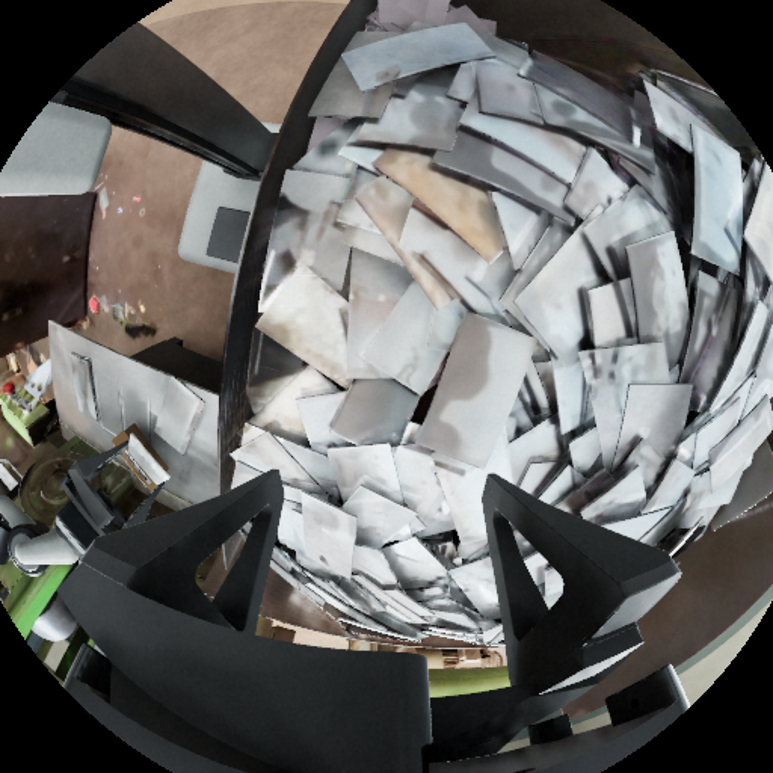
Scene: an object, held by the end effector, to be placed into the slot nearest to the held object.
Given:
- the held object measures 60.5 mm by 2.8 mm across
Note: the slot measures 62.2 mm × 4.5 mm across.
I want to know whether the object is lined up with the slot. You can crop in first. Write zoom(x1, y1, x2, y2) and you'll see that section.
zoom(50, 390, 210, 550)
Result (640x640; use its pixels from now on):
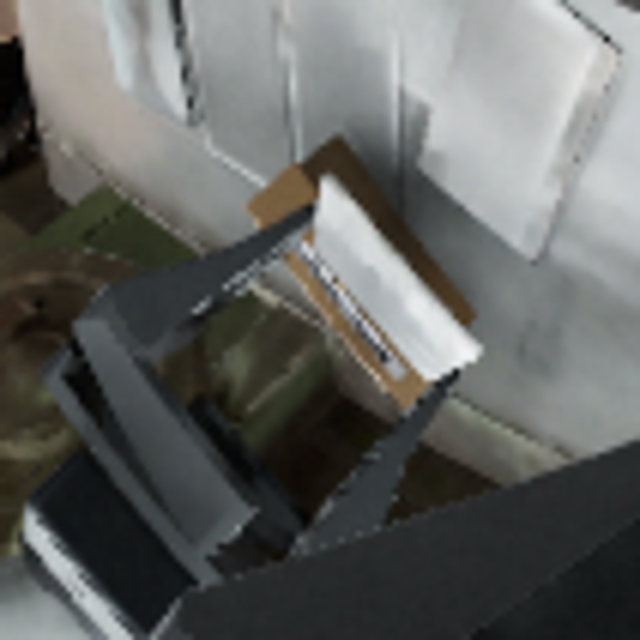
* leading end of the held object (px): (372, 313)
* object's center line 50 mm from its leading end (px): (382, 295)
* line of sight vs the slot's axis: 3.0 degrees
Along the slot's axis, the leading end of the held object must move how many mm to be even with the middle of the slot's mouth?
Hard to tell when looking along the axis: probably 21 to 71 mm. A look from the side would settle it.
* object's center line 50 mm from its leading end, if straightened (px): (384, 316)
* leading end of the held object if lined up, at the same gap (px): (346, 302)
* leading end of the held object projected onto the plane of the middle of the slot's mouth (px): (365, 311)
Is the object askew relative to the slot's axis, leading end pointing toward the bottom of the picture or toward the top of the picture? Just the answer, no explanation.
down
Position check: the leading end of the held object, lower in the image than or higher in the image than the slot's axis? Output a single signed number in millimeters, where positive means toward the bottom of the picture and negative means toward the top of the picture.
1.8
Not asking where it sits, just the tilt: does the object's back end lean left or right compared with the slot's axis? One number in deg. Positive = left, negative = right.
1.3
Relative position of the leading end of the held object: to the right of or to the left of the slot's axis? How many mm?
Hard to tell from this view: probably between 2.0 mm right and 13.0 mm right. A closer look or another angle would help.
